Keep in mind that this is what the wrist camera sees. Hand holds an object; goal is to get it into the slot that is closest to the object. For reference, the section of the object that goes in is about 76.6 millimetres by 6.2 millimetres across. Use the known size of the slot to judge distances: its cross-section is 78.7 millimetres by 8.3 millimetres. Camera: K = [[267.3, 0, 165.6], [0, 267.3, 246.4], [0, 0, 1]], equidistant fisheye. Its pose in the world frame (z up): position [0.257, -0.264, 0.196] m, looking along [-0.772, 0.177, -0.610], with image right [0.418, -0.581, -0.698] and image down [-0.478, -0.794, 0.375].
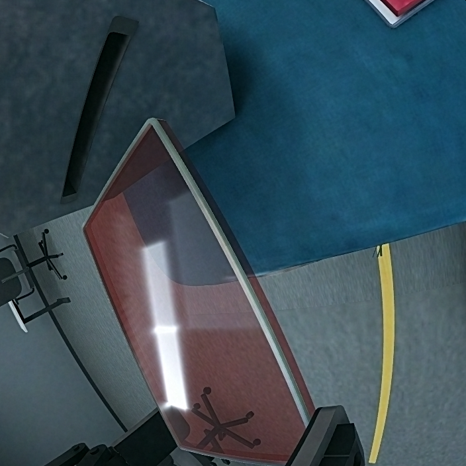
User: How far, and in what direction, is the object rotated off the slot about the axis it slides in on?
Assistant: 4 degrees clockwise

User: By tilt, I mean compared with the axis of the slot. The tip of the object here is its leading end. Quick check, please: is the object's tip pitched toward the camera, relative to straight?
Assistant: No

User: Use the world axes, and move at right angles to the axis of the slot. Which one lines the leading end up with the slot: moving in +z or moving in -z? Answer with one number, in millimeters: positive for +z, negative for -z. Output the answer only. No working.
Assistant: +8.6

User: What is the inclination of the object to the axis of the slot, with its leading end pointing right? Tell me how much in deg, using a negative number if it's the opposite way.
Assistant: +10

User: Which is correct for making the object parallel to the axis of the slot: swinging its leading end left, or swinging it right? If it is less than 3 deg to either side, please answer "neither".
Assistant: Left

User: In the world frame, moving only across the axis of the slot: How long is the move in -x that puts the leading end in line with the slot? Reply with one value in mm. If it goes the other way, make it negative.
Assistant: -18.0

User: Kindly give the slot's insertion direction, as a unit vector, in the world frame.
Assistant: [0.00, 1.00, 0.00]

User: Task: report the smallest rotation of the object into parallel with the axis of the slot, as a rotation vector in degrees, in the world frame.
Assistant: [10, 0, 5]

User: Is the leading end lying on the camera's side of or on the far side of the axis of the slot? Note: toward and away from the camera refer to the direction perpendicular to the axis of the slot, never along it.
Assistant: Far side

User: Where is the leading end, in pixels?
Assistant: (111, 182)

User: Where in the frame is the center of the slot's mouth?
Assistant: (86, 129)

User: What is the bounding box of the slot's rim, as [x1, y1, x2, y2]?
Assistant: [62, 31, 132, 197]

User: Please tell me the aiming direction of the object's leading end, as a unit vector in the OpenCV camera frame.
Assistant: [-0.42, -0.88, 0.21]

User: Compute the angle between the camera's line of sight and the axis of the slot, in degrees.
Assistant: 50 deg

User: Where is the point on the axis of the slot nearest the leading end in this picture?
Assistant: (105, 154)

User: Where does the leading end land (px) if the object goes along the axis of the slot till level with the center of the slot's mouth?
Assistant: (94, 159)

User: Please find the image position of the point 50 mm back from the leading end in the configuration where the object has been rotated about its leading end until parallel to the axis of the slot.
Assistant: (183, 282)
